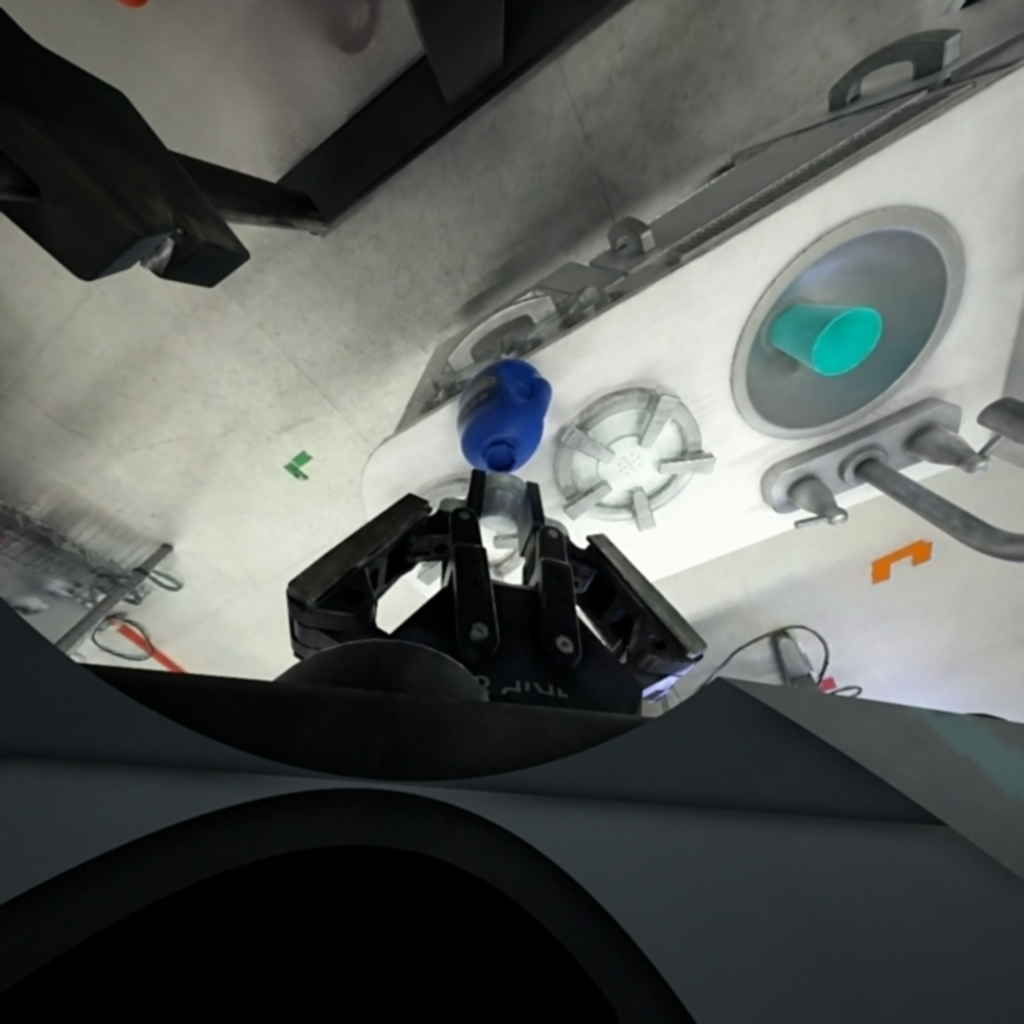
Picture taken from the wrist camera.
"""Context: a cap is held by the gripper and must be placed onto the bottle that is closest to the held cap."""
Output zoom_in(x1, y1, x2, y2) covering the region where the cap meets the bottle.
zoom_in(440, 450, 580, 590)
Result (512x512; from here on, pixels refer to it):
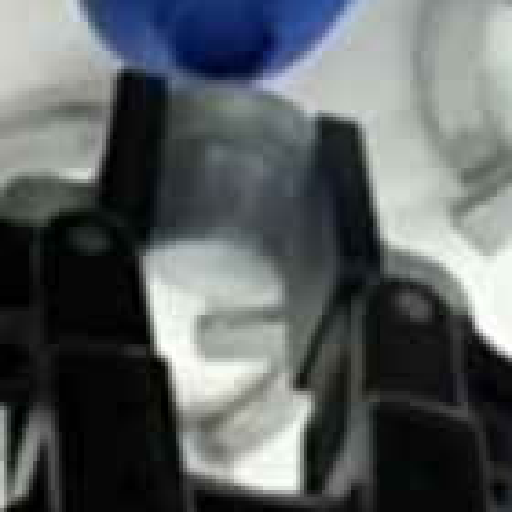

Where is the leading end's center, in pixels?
(229, 125)

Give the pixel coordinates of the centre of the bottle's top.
(223, 36)

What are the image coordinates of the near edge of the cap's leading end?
(221, 77)

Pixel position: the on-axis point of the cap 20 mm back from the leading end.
(214, 248)

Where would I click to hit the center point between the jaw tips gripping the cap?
(224, 148)

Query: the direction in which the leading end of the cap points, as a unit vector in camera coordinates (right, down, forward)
[0.09, -0.89, 0.45]

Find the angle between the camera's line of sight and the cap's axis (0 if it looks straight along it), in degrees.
59°

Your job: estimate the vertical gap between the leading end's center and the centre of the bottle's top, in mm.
26.6 mm

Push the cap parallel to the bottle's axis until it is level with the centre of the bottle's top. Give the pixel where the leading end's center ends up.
(225, 36)

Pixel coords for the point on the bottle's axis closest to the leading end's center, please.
(226, 125)

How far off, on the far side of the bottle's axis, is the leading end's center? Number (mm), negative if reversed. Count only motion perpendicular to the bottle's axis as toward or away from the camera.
0.0

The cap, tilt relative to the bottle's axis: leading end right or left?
right

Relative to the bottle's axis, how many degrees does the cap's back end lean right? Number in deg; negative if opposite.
-8

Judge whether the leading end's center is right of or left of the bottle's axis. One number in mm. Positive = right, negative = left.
+0.4

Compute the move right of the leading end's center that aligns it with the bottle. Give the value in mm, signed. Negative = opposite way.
-0.4

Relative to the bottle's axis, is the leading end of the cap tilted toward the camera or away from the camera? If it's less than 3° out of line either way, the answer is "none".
toward
